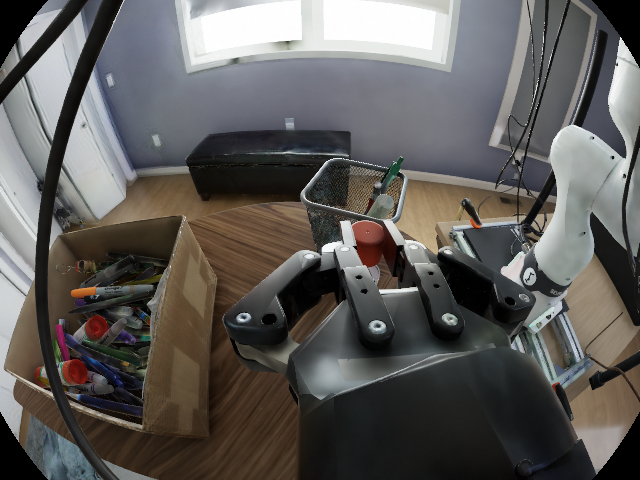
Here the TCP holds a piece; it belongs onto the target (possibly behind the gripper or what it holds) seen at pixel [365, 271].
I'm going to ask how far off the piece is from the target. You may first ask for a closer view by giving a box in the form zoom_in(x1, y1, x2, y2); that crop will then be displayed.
zoom_in(310, 200, 410, 300)
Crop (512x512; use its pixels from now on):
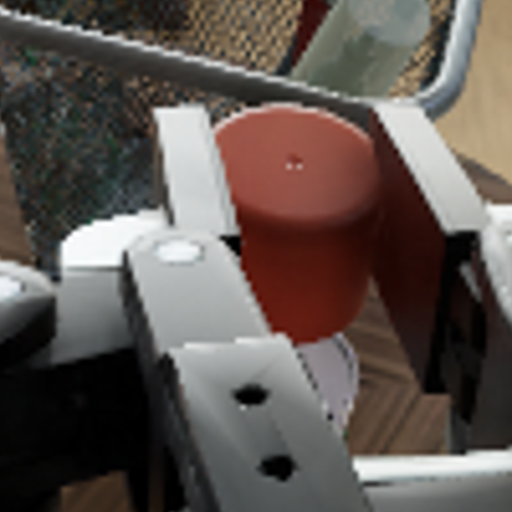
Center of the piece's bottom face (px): (276, 277)
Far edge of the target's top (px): (297, 309)
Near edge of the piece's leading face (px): (259, 345)
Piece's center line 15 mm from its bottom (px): (288, 199)
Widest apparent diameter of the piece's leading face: 185 px
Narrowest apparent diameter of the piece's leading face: 132 px
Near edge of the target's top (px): (270, 429)
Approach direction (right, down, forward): [0.00, 0.68, 0.73]
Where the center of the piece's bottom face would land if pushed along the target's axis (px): (258, 361)
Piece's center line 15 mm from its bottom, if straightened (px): (290, 205)
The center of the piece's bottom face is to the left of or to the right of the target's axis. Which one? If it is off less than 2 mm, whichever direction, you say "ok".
Left
